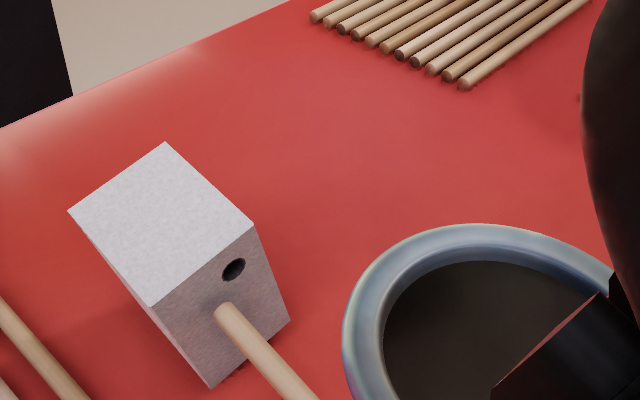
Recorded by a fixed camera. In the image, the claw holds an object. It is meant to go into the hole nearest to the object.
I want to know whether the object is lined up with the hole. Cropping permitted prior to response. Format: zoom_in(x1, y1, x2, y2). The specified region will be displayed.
zoom_in(140, 210, 330, 400)
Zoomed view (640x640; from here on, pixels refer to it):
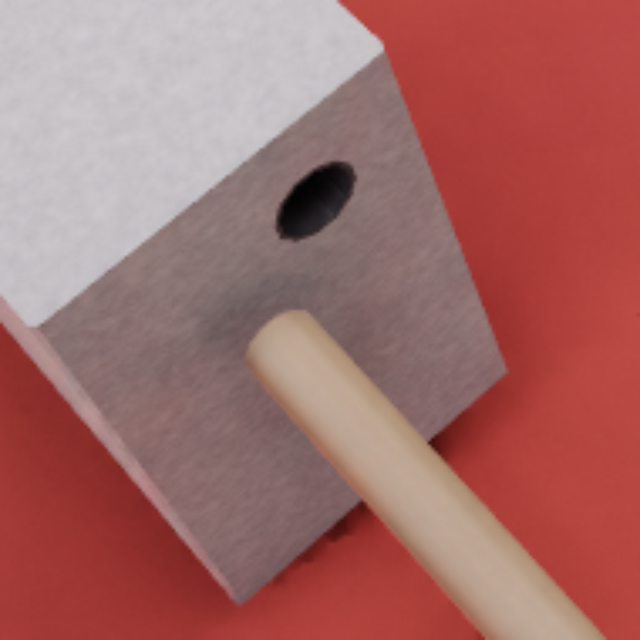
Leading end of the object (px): (274, 336)
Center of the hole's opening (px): (315, 201)
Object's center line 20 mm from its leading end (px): (425, 504)
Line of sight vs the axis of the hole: 58°
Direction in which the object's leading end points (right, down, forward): [-0.67, -0.59, 0.46]
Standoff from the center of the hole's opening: 4 mm
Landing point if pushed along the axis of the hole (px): (246, 306)
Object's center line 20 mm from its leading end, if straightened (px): (424, 497)
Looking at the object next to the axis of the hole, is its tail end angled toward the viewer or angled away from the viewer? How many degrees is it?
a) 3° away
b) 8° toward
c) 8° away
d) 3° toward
a
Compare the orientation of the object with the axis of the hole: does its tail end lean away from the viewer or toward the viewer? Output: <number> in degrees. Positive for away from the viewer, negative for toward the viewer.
3
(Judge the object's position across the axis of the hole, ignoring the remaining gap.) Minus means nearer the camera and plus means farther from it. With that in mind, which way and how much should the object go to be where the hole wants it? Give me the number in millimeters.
-4 mm
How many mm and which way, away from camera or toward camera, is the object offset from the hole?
4 mm away from the camera.
